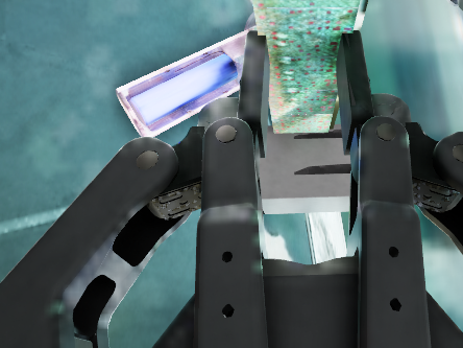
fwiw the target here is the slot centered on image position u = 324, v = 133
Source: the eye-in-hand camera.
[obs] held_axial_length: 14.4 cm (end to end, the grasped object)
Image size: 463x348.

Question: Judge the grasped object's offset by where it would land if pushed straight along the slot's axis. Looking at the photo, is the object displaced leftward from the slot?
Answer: Yes
